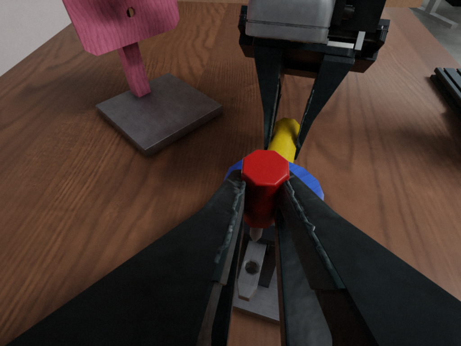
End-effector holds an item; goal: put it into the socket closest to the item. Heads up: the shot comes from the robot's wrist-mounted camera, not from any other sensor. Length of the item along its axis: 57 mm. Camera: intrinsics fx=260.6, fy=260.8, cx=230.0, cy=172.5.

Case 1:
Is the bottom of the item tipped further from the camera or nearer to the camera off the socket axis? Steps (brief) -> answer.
If it were straight, the item would be seen about 27° from end-on
It's seen about 24° from end-on
Its tail end leans 27 - 24 = 3° nearer to the camera, so its bottom points further from the camera
Answer: further
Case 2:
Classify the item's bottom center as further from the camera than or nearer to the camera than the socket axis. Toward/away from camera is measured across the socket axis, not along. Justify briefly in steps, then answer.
Bottom at (254, 239), socket at (251, 266)
Gap along the axis ≈ 28.3 mm
Pushed straight in, it lands at (251, 261)
Its miss has a component of 4.8 px further from the camera
Scale that way ≈ 1.73 px/mm
Offset = 4.8 / 1.73 = 2.8 mm
Answer: further
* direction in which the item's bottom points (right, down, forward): [0.01, 0.61, 0.79]
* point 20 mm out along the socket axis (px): (253, 251)
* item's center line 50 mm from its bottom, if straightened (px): (264, 173)
